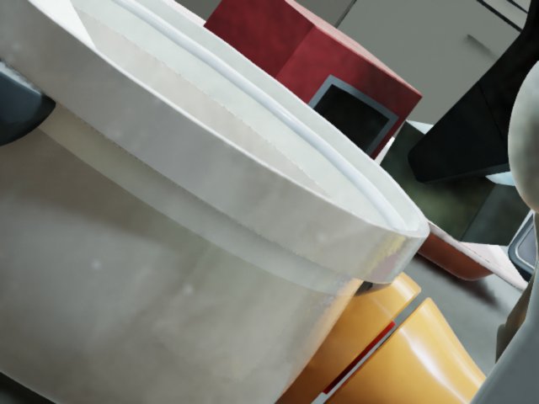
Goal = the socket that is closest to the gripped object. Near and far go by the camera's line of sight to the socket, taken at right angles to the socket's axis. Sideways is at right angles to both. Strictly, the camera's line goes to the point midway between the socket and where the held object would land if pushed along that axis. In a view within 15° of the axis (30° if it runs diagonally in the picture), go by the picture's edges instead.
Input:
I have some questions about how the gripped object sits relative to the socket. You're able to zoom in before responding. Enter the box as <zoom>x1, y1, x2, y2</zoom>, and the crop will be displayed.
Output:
<zoom>220, 0, 520, 300</zoom>
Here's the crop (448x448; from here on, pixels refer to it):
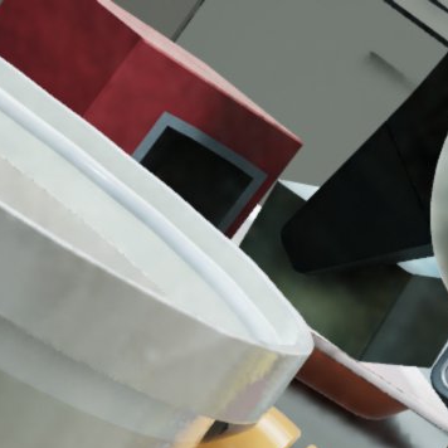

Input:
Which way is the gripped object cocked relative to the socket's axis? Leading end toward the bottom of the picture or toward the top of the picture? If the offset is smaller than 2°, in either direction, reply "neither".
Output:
Down

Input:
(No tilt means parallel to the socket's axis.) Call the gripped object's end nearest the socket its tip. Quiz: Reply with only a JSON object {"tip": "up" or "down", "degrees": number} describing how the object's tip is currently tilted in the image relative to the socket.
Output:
{"tip": "down", "degrees": 4}

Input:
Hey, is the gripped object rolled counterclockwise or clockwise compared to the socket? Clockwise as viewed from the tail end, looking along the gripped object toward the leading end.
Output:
Counterclockwise

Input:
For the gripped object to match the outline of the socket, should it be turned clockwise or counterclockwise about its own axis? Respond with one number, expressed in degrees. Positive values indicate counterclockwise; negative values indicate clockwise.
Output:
-9

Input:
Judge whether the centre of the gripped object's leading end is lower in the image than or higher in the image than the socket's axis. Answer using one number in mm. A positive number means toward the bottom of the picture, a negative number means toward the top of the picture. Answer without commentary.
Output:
-9.5

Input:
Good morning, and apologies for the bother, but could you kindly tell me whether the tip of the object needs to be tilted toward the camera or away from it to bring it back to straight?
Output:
Away

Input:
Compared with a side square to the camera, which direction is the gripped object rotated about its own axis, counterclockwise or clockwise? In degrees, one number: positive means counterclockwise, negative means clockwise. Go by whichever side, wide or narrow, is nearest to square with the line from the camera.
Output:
11

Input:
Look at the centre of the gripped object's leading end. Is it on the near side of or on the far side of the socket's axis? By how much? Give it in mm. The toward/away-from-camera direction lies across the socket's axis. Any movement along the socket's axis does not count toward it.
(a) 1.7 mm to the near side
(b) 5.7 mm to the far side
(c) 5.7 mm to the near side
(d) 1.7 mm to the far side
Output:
c

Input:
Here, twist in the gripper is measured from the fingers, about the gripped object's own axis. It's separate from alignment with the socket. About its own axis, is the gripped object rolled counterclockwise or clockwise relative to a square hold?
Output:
Counterclockwise

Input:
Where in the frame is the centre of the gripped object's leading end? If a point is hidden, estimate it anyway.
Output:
(290, 229)

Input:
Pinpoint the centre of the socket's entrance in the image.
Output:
(180, 194)

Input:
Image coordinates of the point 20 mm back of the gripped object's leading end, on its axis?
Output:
(360, 278)

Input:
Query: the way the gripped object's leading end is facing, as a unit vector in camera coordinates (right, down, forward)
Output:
[-0.71, -0.54, 0.46]

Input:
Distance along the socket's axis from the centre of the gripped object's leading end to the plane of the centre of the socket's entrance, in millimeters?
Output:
31.3 mm

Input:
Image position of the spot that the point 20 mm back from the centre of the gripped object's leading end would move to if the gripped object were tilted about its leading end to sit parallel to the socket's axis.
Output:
(352, 280)

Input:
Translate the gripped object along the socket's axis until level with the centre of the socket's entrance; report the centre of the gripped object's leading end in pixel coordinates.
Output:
(196, 151)

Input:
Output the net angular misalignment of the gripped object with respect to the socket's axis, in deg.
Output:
8

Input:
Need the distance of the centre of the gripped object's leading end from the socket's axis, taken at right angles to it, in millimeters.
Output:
11.1
